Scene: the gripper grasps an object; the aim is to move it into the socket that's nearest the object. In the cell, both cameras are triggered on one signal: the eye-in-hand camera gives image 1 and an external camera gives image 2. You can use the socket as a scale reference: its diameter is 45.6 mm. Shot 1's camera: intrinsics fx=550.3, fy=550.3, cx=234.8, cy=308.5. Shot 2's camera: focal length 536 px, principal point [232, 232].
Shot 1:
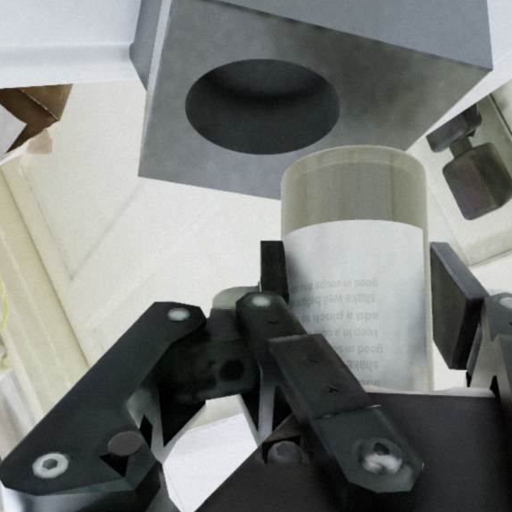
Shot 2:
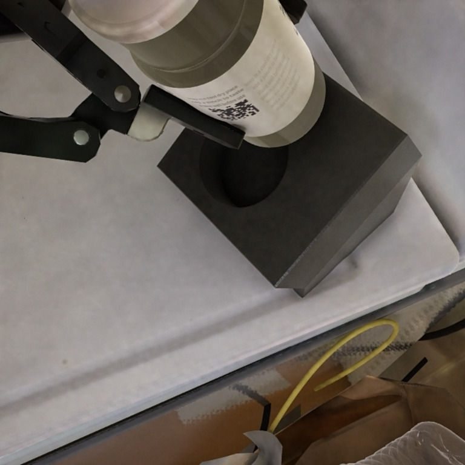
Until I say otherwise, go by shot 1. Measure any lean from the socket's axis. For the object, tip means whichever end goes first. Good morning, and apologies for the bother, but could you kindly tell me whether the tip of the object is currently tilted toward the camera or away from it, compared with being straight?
Toward

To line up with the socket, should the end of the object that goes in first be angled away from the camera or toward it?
away

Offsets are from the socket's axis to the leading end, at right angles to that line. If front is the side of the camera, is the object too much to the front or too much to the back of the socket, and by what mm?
Too much to the back, 13.6 mm.

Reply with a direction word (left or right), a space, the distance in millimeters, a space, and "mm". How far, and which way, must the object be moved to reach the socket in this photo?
left 27.1 mm

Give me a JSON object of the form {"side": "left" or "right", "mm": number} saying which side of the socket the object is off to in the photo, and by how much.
{"side": "right", "mm": 27.1}

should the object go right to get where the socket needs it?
no
